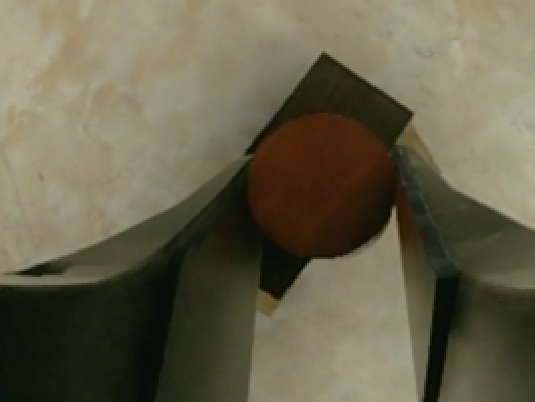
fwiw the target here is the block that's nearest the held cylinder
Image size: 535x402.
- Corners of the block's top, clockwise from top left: (323, 48), (417, 113), (278, 302), (181, 230)
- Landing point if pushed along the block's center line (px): (331, 201)
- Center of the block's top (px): (301, 174)
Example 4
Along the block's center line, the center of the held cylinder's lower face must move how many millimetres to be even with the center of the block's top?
Can't tell exactly when looking along the axis: roughly 0 to 7 mm. A side view would help.
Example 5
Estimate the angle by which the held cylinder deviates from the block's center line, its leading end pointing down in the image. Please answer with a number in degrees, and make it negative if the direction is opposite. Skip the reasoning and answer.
6
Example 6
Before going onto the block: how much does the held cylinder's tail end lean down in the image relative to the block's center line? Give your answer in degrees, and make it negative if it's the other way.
-6
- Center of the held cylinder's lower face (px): (332, 201)
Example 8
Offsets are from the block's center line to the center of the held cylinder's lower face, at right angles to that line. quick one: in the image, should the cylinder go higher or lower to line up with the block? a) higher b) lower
a
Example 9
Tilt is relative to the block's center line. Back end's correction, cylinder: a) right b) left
a
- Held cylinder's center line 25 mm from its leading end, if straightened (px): (338, 199)
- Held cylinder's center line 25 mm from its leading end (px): (322, 187)
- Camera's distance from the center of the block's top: 15.0 cm
